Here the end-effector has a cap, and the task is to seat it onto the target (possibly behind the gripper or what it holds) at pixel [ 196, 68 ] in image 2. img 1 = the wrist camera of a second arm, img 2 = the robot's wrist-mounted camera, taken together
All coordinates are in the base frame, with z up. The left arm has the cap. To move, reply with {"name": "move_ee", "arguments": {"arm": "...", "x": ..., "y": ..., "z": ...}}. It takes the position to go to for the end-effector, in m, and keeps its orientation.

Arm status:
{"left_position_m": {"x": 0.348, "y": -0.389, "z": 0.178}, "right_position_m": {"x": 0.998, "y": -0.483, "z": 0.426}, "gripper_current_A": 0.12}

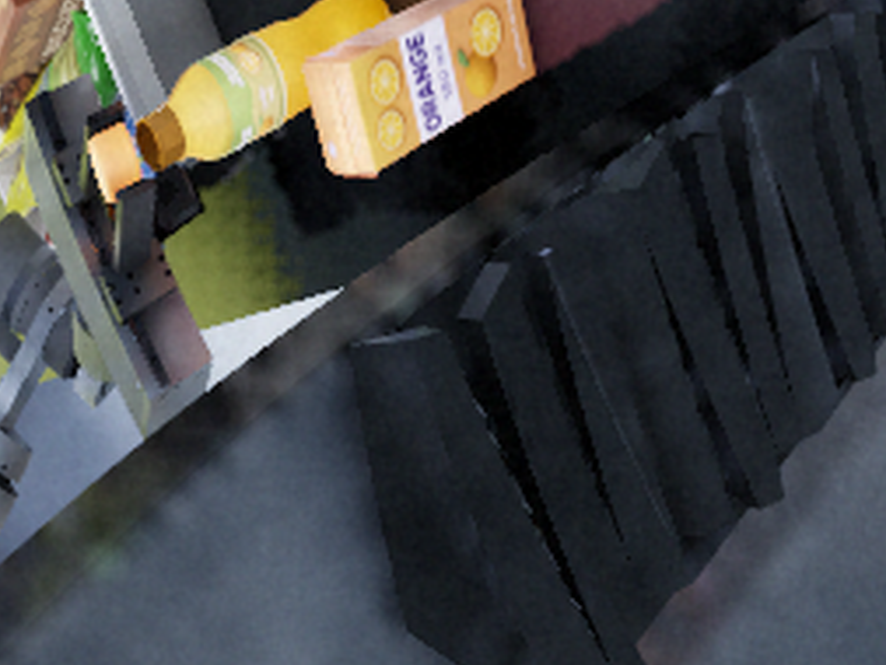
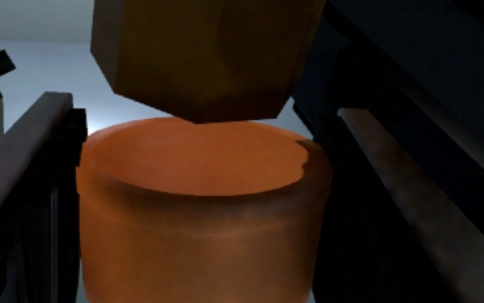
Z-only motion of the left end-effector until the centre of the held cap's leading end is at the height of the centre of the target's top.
{"name": "move_ee", "arguments": {"arm": "left", "x": 0.348, "y": -0.389, "z": 0.171}}
